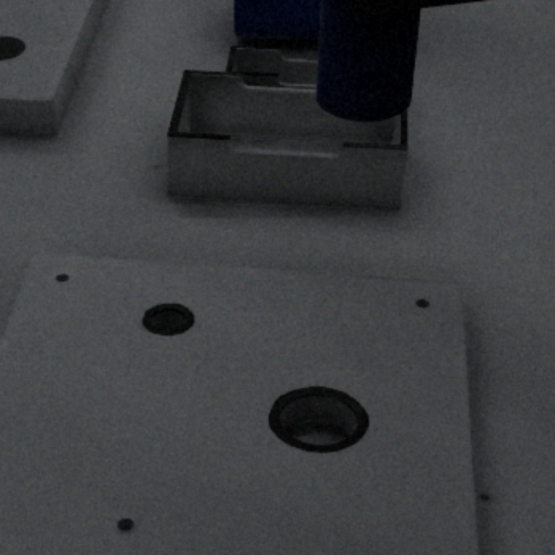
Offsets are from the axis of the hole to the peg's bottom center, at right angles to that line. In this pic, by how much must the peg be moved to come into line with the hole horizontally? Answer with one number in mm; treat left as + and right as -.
+3 mm
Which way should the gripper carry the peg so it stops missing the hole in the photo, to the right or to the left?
It should carry it to the left.
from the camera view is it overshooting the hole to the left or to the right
to the right
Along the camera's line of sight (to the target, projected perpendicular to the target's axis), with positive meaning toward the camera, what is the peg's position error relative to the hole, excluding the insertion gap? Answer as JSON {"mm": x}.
{"mm": 12}
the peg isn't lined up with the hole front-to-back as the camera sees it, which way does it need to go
back, away from the camera
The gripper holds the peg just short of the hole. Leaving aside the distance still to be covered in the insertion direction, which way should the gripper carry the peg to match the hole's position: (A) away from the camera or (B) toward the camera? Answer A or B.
A
